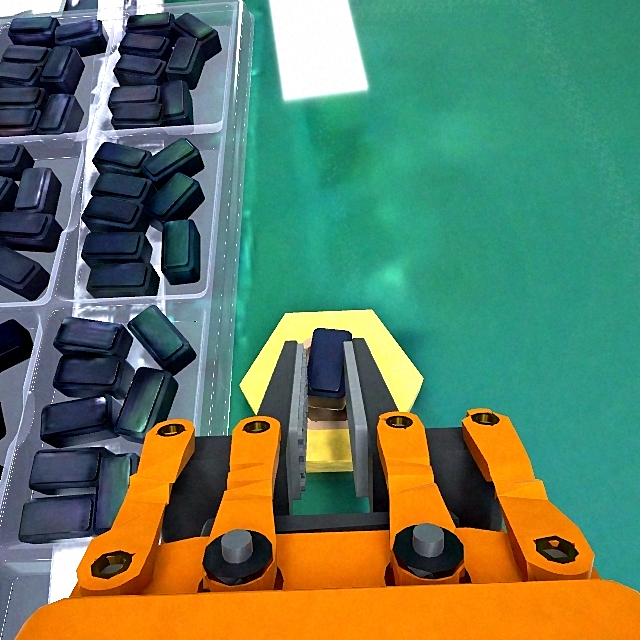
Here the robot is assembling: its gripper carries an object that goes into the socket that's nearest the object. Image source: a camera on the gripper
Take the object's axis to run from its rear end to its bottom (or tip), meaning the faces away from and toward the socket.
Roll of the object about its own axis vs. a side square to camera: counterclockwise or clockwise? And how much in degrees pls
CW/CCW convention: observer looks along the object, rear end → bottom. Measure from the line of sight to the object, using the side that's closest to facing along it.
Clockwise, 9.8 deg
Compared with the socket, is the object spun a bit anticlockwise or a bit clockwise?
clockwise
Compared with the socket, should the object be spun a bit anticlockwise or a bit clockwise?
anticlockwise
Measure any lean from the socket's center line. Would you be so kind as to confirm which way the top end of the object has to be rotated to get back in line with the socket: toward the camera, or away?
Toward
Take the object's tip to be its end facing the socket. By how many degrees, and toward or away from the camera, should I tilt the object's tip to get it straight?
4.5 degrees, away from the camera.
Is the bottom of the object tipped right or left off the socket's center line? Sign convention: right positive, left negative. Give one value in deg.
-0.9
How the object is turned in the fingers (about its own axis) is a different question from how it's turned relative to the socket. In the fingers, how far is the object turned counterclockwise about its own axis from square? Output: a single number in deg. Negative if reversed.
-9.3
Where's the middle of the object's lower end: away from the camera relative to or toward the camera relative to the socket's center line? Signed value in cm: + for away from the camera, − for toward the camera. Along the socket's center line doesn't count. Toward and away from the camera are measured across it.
0.0
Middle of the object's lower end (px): (329, 375)
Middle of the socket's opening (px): (330, 381)
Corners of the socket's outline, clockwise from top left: (306, 345), (352, 343), (357, 420), (307, 421)
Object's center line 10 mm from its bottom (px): (328, 362)
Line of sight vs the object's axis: 26.0 deg
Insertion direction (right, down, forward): [0.05, 0.46, 0.89]
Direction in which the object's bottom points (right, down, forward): [0.04, 0.52, 0.85]
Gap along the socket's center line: 0.6 cm
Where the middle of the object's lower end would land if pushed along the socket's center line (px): (329, 380)
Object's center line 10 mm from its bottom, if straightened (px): (328, 364)
